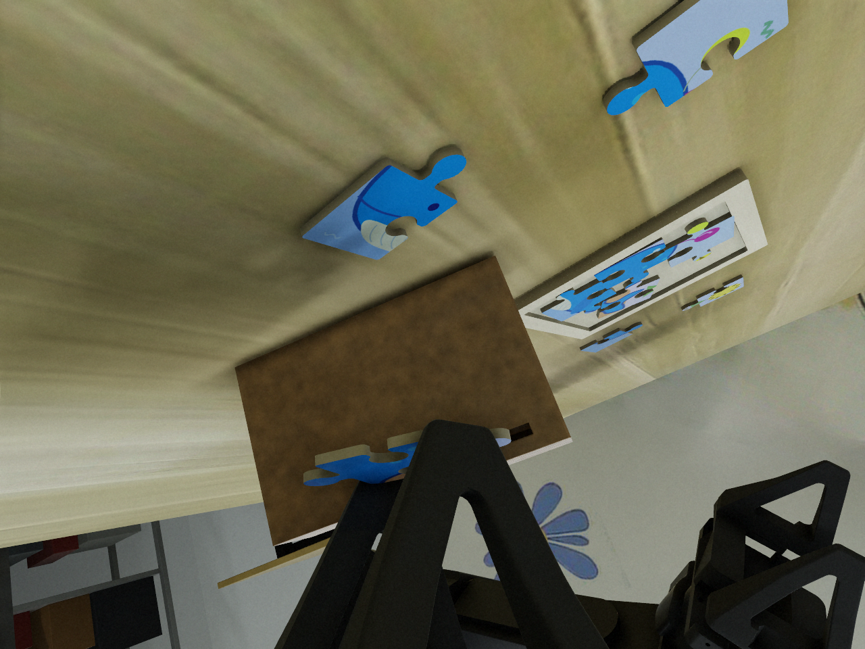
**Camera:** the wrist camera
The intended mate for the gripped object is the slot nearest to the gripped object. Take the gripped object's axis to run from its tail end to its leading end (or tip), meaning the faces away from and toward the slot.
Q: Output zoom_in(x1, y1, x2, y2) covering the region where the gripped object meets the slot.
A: zoom_in(290, 320, 580, 610)
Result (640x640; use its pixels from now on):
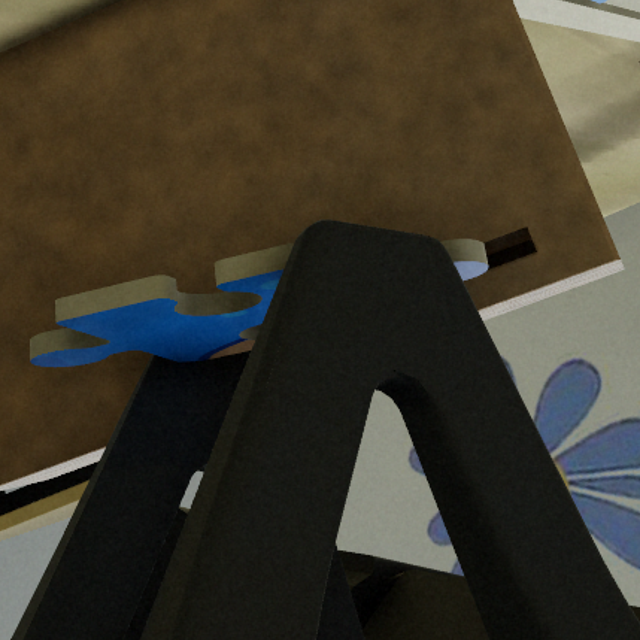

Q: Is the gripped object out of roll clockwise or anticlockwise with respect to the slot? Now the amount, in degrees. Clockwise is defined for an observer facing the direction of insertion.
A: Clockwise, 8°

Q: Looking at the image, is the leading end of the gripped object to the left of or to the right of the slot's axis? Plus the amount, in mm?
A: Right, 0.5 mm

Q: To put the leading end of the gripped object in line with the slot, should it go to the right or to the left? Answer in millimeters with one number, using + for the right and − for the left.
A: -0.5

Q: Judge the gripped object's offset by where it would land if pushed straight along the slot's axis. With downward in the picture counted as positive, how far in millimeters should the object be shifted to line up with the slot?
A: -3.5 mm

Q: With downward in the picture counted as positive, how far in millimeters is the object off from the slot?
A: +3.5 mm

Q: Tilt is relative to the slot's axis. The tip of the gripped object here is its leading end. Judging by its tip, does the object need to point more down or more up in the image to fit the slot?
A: up
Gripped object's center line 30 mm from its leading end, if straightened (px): (213, 328)
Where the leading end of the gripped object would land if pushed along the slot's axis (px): (357, 330)
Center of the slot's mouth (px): (353, 305)
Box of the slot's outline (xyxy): [180, 226, 536, 381]
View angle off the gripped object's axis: 23°
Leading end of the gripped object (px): (299, 329)
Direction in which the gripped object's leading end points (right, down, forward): [0.35, 0.39, 0.85]

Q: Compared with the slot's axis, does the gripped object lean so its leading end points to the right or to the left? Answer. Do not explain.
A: Right

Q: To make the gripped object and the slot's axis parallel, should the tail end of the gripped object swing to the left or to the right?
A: Right
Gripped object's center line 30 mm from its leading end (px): (188, 280)
